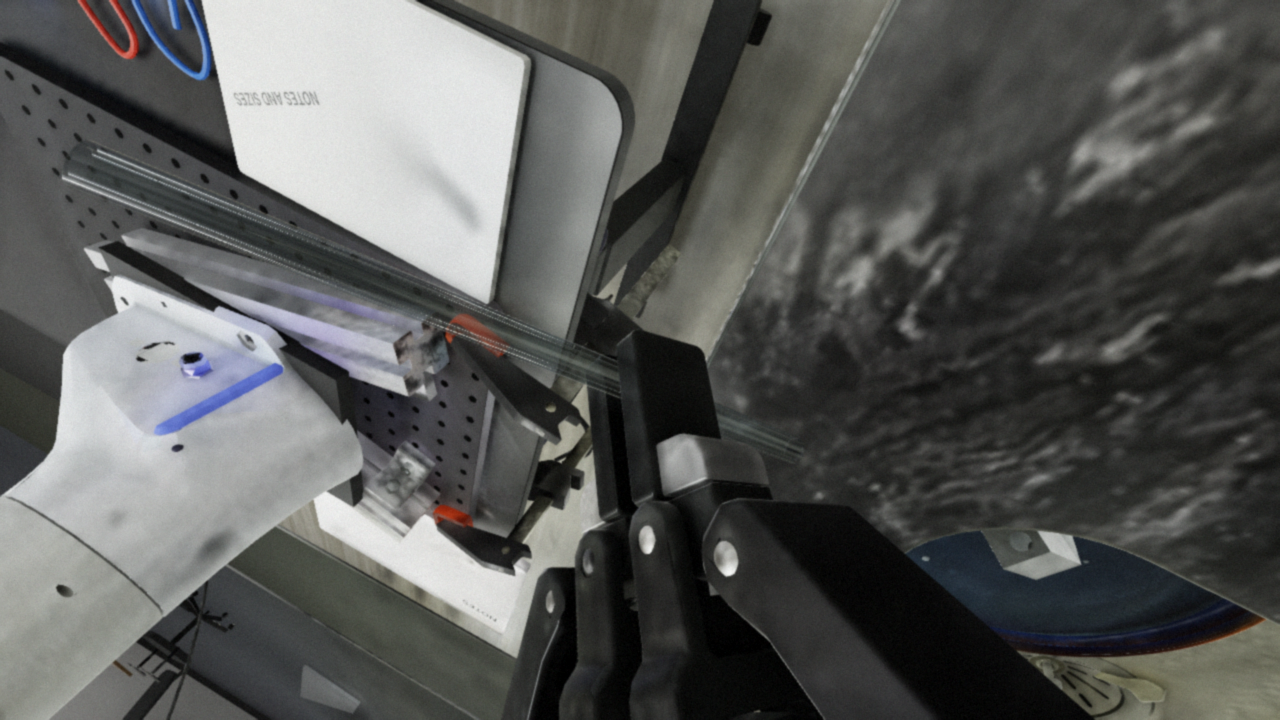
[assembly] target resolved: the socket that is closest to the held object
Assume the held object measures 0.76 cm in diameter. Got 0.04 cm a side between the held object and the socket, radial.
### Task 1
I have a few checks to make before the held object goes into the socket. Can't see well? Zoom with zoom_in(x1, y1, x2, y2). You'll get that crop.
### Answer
zoom_in(610, 210, 1120, 720)
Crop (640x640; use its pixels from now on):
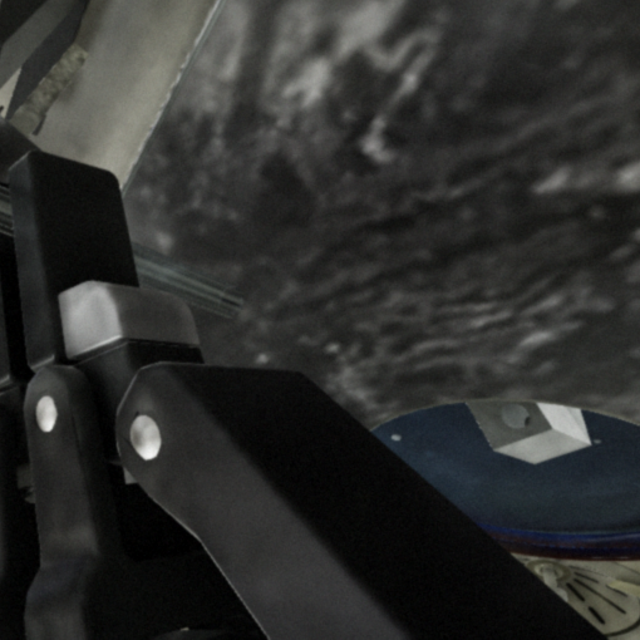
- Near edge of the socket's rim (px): (528, 421)
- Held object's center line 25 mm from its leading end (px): (145, 267)
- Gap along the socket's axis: 166.0 mm
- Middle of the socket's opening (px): (515, 416)
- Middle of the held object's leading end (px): (231, 301)
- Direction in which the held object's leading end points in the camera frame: [0.82, 0.35, 0.44]
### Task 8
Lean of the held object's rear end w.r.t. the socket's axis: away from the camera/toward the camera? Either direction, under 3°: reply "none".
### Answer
Away
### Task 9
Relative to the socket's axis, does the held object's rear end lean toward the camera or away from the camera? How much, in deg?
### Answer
Away, 7°
